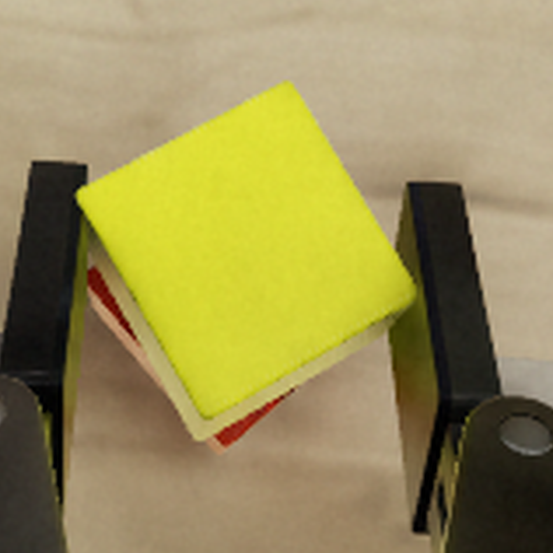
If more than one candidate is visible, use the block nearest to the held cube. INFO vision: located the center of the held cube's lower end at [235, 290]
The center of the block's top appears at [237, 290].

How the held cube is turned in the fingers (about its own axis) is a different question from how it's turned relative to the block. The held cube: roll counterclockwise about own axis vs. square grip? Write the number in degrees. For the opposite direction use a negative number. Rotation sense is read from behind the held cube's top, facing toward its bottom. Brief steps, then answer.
Across its bottom, its midline runs from [179, 194] to [292, 389]
Square in the fingers, that would run from [239, 181] to [230, 404]
So it's rolled about 32° counterclockwise
Answer: 32

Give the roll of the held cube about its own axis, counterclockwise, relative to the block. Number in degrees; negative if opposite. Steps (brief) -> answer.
Across its bottom, its midline runs from [179, 194] to [292, 389]
Matched to the block, that would run from [162, 205] to [309, 377]
So it's rolled about 10° clockwise
Answer: -10

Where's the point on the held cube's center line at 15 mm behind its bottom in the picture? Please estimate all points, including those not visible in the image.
[241, 268]

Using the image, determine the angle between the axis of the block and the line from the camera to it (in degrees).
9

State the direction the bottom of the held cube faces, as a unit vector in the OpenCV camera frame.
[-0.10, 0.26, 0.96]

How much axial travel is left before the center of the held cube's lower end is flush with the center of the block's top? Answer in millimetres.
Hard to tell from nearly end-on: probably 0 to 17 mm. A look from the side would help.

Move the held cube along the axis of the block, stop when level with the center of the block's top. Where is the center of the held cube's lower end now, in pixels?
[234, 291]

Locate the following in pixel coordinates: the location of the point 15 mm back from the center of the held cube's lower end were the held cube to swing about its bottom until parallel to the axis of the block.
[240, 273]

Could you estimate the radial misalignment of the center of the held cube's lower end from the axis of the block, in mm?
0.4
